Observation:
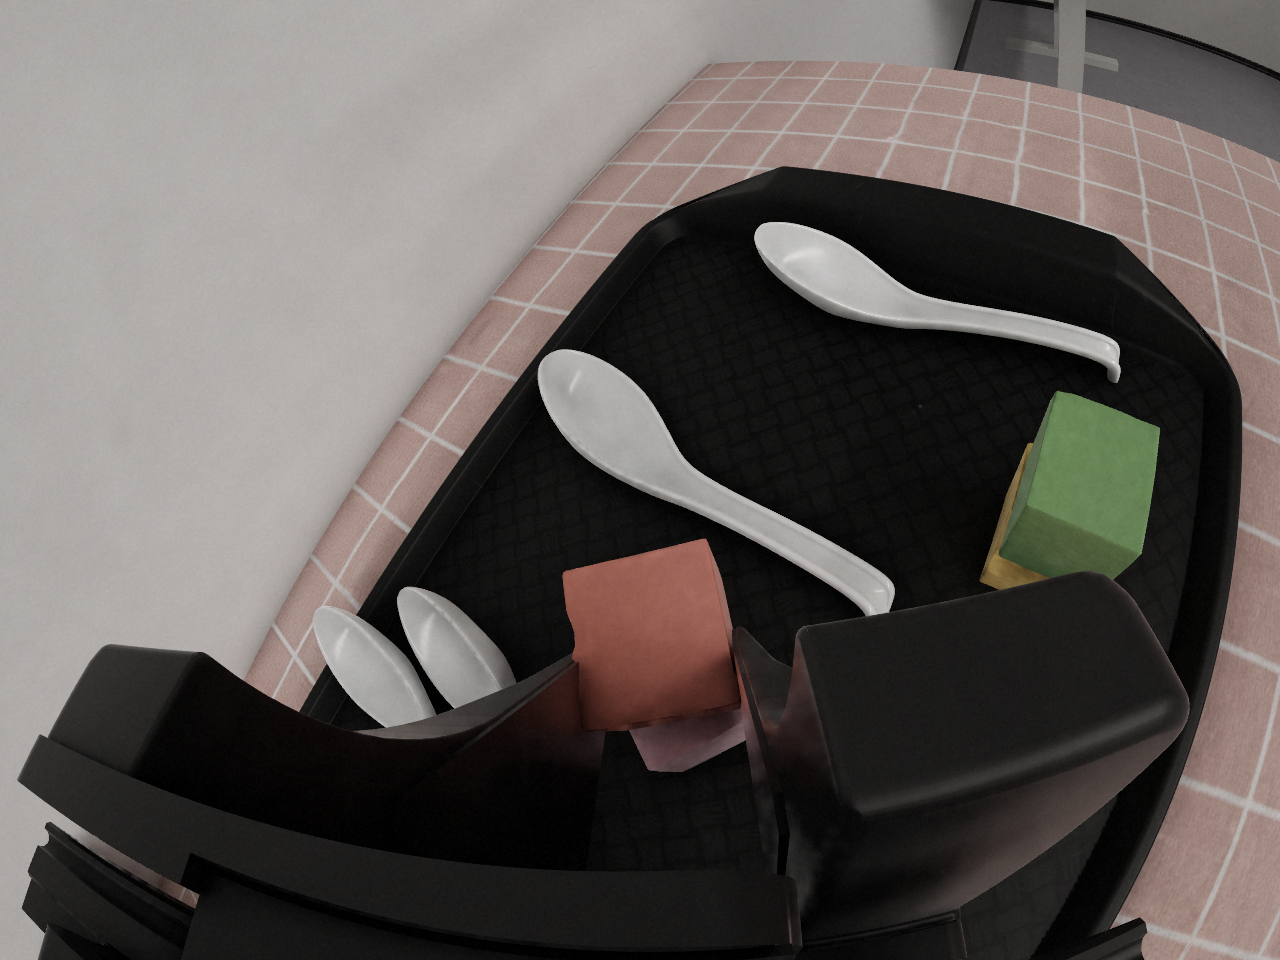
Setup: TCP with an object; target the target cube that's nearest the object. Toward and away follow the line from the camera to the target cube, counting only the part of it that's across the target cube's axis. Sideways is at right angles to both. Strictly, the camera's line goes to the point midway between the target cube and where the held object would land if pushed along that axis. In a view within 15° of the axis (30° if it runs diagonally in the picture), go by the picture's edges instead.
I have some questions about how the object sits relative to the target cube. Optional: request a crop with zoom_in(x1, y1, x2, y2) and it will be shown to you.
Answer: zoom_in(460, 400, 850, 790)
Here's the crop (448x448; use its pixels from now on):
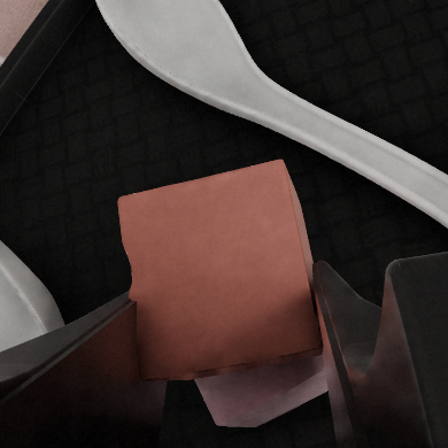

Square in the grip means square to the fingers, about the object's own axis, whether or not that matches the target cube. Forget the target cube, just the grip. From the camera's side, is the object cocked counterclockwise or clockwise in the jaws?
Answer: counterclockwise

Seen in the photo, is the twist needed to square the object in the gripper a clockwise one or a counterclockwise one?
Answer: It's a clockwise twist.

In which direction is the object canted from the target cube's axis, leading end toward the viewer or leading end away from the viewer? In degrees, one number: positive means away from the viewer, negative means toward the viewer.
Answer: 8.4

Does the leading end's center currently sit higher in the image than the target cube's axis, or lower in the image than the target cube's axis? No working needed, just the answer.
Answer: higher

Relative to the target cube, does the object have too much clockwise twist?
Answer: Yes.

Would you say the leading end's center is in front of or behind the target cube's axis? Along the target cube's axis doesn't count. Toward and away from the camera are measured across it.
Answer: behind

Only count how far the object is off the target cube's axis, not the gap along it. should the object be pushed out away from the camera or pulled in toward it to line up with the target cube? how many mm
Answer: pulled in toward the camera, 3.5 mm

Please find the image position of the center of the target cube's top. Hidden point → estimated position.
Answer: [247, 332]

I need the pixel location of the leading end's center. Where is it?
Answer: [243, 290]

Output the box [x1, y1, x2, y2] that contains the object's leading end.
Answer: [162, 198, 332, 380]

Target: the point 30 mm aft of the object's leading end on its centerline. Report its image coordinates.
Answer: [213, 270]

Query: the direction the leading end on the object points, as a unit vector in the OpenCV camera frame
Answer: [0.24, 0.41, 0.88]

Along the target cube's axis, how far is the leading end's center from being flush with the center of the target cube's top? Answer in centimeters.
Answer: 0.67 cm

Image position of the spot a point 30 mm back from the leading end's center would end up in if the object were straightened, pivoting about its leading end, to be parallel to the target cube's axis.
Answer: [195, 258]

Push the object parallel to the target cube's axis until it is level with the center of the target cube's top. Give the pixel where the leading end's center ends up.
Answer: [252, 295]
